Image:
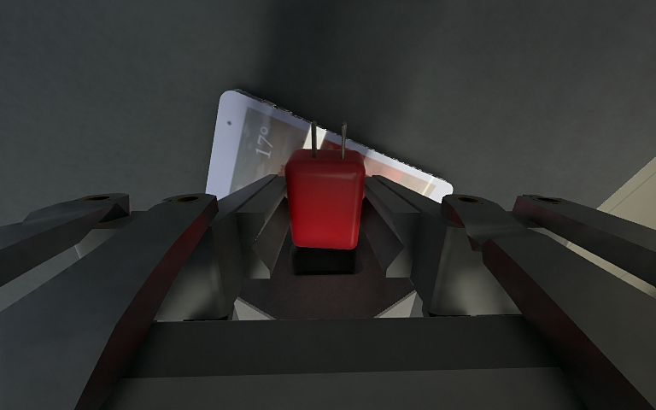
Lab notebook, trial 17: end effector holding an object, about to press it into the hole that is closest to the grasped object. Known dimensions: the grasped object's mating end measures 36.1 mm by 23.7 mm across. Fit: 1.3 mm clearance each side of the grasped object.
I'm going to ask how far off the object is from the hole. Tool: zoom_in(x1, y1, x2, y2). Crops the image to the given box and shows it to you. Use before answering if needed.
zoom_in(160, 70, 440, 350)
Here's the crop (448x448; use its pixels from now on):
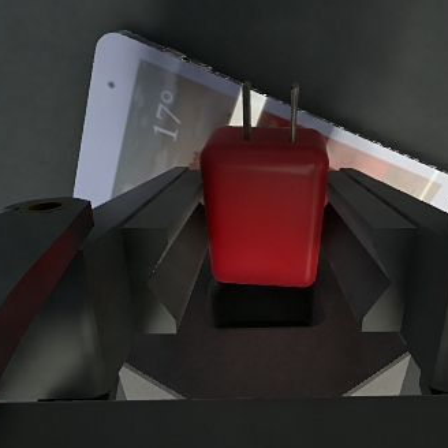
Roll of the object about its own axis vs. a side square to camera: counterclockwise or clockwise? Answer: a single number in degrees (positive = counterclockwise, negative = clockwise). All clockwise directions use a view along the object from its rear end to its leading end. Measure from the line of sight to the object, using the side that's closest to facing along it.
-5
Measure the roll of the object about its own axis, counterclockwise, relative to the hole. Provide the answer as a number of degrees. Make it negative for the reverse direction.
-6
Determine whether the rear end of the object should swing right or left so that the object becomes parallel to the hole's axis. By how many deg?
0 degrees
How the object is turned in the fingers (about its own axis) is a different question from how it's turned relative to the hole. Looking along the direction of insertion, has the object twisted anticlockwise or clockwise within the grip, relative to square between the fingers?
clockwise
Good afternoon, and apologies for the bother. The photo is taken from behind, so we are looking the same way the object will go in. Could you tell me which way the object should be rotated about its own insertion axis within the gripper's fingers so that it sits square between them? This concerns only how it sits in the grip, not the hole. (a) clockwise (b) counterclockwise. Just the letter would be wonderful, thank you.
b
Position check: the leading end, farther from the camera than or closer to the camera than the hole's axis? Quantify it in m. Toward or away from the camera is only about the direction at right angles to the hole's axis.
farther, 0.012 m
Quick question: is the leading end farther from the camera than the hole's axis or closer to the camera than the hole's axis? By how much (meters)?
farther, 0.012 m
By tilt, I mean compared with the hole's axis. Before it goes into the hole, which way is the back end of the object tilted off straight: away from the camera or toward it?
The back end is tilted 7° toward the camera.
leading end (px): (264, 266)
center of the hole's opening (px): (263, 297)
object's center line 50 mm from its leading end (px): (264, 134)
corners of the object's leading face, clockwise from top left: (225, 246), (310, 250), (311, 290), (213, 284)
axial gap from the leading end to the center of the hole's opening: 0.004 m
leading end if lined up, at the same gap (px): (263, 288)
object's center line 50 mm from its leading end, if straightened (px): (264, 128)
